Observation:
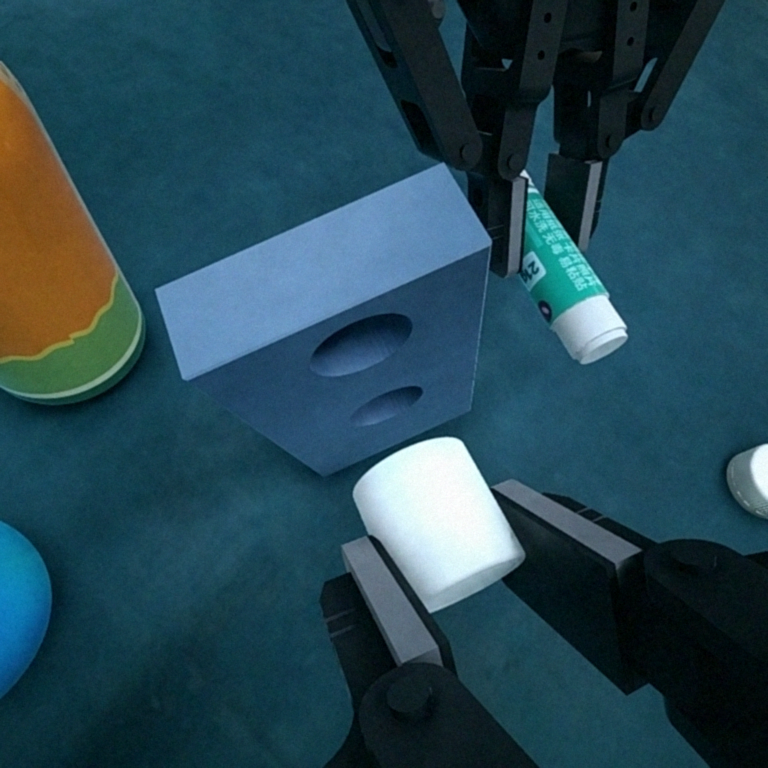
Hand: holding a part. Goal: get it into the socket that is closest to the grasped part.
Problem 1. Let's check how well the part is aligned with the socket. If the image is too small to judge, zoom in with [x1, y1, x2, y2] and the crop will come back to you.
[110, 160, 580, 630]
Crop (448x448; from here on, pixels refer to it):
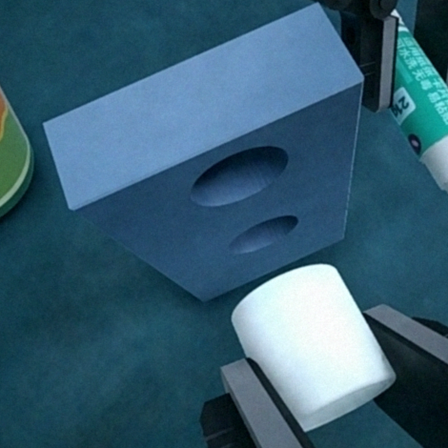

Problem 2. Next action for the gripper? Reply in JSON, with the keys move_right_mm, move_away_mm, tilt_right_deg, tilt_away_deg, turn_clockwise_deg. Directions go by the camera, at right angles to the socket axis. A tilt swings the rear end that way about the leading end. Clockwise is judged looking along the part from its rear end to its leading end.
{"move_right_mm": 2.0, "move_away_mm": 3.8, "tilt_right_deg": -2, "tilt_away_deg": 10, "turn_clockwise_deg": 0}

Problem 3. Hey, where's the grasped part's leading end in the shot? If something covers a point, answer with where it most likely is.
(285, 297)

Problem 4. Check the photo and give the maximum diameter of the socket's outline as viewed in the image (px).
106

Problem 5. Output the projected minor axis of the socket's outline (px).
45

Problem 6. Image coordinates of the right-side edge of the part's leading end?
(336, 271)

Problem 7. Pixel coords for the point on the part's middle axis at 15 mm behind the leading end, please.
(316, 361)

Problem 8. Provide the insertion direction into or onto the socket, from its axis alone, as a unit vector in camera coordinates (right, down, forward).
[-0.39, -0.85, 0.34]

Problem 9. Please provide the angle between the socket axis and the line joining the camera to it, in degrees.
65.2

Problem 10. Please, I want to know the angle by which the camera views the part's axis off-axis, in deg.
69.9

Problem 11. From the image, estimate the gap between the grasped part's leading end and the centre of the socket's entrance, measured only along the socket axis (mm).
31.9

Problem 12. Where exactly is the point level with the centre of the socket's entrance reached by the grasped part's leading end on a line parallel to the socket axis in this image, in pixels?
(230, 175)

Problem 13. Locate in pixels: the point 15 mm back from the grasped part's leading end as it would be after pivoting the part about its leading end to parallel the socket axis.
(315, 363)
